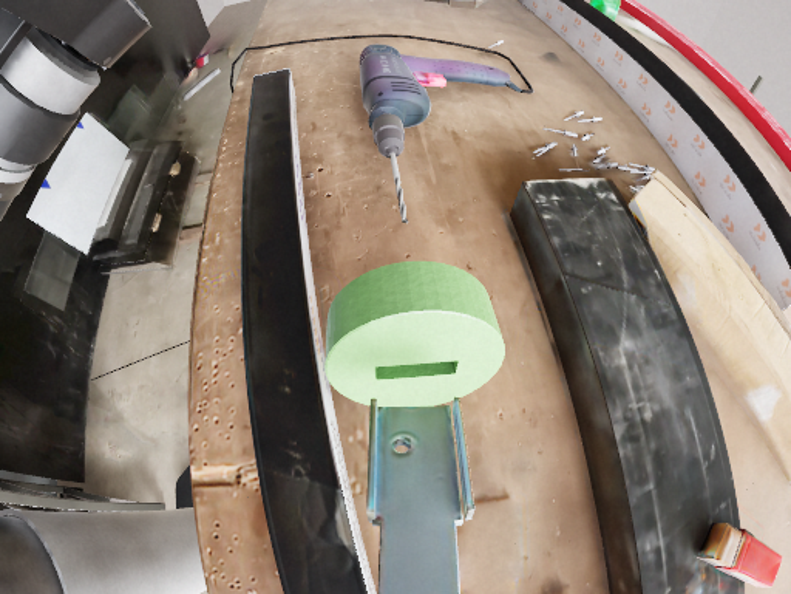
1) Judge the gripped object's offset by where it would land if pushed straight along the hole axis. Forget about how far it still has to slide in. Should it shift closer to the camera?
No
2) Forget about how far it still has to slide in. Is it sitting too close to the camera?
Yes
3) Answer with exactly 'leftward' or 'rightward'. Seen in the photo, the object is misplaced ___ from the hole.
leftward
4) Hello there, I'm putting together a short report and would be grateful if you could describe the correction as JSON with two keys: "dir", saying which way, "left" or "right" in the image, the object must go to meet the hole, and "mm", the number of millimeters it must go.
{"dir": "right", "mm": 2.8}
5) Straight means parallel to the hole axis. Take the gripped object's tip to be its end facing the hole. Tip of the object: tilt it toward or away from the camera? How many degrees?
Toward, 14.0°
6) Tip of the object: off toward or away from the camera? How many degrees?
Away, 14.0°
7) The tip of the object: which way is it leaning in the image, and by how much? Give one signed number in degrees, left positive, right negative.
-3.2°
